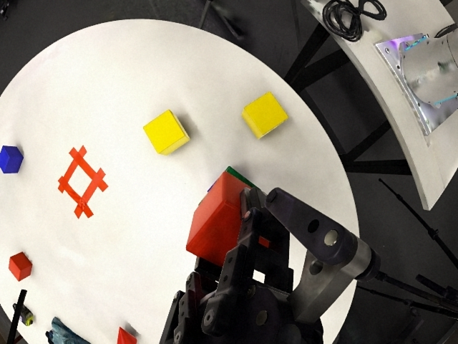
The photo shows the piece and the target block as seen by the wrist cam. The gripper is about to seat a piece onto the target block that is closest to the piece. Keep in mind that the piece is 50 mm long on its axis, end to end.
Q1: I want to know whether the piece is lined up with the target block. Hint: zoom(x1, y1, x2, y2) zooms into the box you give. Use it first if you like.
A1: zoom(130, 160, 280, 310)
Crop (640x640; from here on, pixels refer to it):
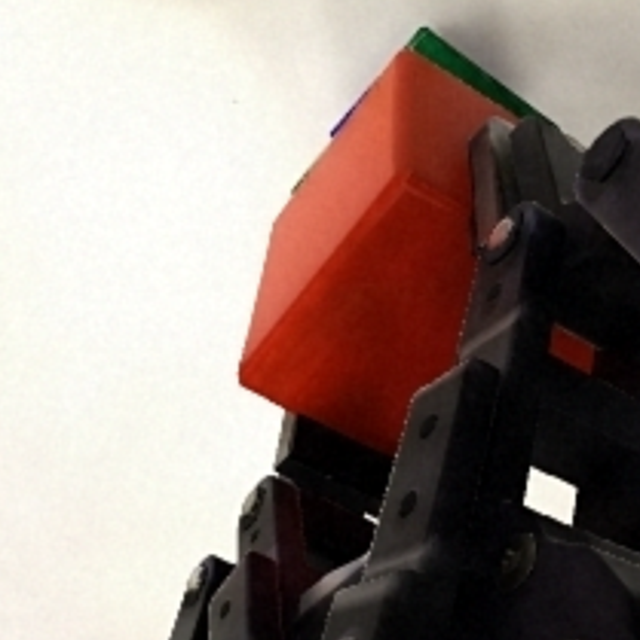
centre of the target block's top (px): [442, 184]
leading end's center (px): [435, 199]
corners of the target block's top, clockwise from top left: [428, 29], [596, 172], [454, 331], [286, 194]
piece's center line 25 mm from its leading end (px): [437, 270]
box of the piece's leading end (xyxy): [268, 41, 605, 331]
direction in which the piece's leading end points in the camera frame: [-0.01, -0.37, 0.93]
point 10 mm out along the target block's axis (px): [443, 192]
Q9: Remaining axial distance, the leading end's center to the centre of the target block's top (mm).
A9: Can't tell exactly when looking along the axis: probably 7 to 28 mm. A look from the side would settle it.
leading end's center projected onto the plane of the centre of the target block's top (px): [433, 184]
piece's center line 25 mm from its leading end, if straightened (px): [438, 225]
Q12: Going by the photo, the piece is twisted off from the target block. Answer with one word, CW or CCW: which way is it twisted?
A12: CCW
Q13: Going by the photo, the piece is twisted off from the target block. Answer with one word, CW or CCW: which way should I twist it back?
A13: CW
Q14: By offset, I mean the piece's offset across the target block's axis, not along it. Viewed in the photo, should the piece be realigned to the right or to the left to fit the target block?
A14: Right
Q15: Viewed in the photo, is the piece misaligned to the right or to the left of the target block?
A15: Left
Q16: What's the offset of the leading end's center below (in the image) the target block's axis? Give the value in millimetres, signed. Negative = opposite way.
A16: 0
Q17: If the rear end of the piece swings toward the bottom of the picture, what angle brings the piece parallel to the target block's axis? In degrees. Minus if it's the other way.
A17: -20.3
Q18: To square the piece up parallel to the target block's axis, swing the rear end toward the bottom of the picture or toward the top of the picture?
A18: up
